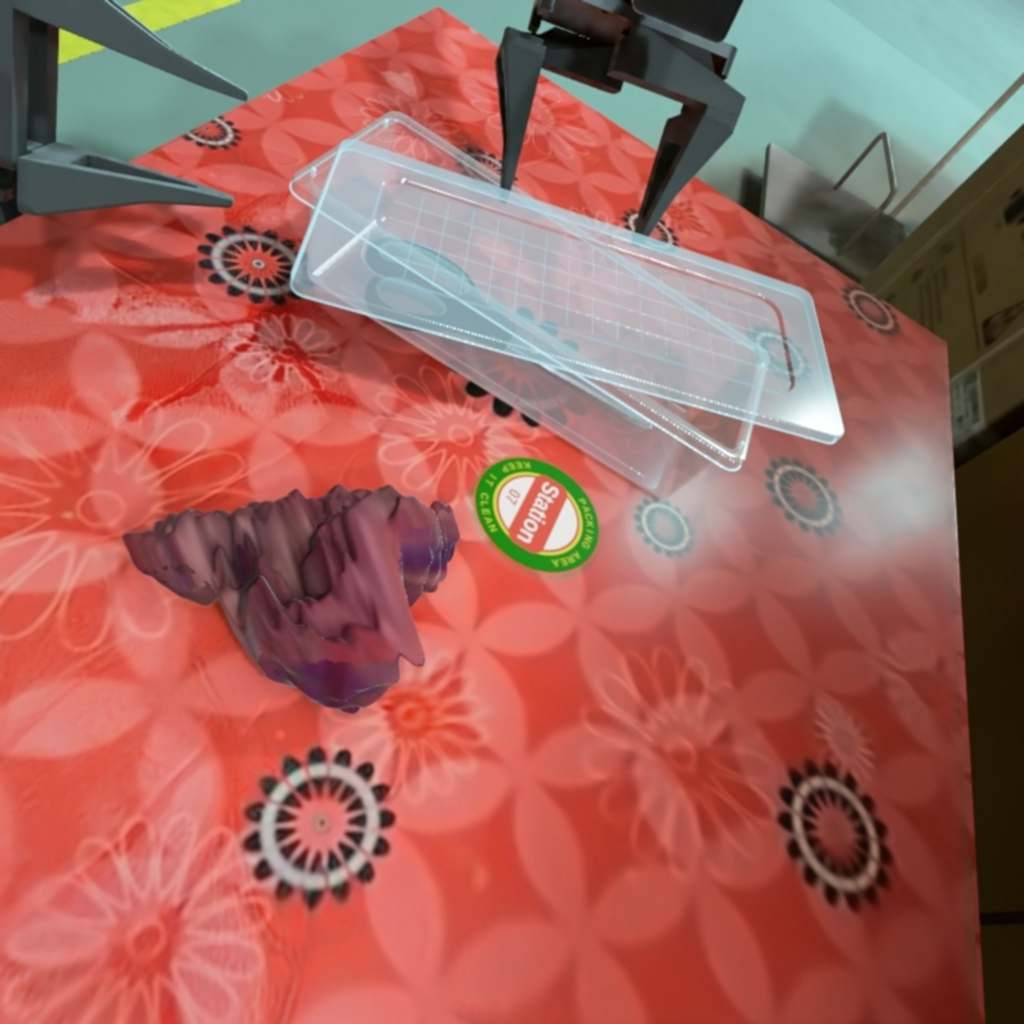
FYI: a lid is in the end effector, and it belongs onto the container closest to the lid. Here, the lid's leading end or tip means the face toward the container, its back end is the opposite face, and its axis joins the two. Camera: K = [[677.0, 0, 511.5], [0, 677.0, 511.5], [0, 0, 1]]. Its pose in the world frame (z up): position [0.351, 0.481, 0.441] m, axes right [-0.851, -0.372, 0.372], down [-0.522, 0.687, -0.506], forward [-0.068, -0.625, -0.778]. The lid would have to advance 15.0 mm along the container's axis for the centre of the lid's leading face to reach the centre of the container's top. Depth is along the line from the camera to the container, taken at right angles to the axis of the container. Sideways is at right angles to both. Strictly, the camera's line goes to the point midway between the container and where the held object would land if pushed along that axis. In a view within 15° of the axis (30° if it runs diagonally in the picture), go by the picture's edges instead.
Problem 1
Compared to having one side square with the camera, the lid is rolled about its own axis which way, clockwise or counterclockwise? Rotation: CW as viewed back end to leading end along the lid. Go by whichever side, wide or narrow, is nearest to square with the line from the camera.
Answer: Counterclockwise
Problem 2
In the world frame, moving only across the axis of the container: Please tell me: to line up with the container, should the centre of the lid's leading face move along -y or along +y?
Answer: -y
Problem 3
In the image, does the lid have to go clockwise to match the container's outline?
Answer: Yes.
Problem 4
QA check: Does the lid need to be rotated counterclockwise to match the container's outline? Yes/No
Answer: No
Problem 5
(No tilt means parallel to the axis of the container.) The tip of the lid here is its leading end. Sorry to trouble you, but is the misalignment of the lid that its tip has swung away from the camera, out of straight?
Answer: Yes
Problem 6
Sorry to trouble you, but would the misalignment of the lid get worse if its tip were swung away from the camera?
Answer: Yes
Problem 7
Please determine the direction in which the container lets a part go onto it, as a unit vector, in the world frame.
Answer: [0.00, 0.00, -1.00]
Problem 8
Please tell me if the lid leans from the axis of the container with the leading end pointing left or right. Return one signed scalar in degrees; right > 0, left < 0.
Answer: 4
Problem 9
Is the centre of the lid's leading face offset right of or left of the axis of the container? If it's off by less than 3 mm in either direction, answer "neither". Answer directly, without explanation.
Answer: Right
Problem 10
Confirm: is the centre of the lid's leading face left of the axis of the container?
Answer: No
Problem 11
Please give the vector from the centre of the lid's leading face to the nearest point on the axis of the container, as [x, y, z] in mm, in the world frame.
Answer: [21.7, -23.6, 0.0]
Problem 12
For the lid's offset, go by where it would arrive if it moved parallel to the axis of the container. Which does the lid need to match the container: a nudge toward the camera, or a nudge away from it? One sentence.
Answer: It needs a nudge away from the camera.
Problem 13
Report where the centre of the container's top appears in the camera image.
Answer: [557, 275]
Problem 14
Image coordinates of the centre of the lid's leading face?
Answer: [589, 296]
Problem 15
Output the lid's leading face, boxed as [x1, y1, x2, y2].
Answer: [285, 146, 839, 447]
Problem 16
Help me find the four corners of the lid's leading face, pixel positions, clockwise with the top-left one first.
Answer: [341, 146], [804, 298], [839, 447], [285, 293]
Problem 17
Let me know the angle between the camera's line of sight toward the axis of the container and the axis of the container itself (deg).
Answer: 57°
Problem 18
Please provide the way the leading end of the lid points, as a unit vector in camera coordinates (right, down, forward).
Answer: [-0.29, 0.49, 0.82]
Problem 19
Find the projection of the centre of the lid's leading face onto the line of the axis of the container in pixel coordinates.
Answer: [568, 254]
